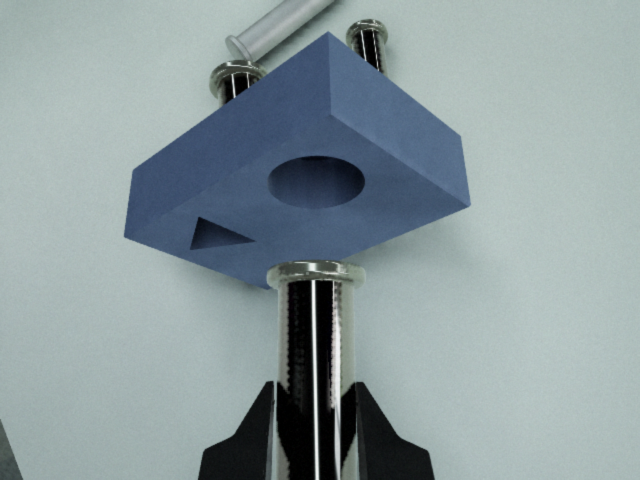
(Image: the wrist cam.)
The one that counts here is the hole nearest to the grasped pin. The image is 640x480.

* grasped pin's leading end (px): [316, 269]
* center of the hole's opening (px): [315, 184]
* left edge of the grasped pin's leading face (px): [267, 269]
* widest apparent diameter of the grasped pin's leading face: 98 px
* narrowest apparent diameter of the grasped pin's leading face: 21 px
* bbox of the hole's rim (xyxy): [266, 155, 364, 208]
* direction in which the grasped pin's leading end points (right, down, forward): [0.00, -0.97, 0.26]
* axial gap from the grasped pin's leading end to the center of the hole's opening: 25.1 mm
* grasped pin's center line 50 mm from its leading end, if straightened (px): [320, 472]
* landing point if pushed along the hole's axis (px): [314, 187]

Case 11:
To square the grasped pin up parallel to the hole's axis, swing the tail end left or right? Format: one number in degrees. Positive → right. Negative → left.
1

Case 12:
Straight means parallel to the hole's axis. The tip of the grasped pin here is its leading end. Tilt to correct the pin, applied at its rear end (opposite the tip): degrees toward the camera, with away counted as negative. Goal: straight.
12°

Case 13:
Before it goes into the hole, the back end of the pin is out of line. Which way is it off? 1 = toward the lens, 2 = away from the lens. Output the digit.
2

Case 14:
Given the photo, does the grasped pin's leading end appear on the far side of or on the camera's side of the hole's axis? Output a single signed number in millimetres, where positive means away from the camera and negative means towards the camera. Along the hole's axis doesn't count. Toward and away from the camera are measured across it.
1.8
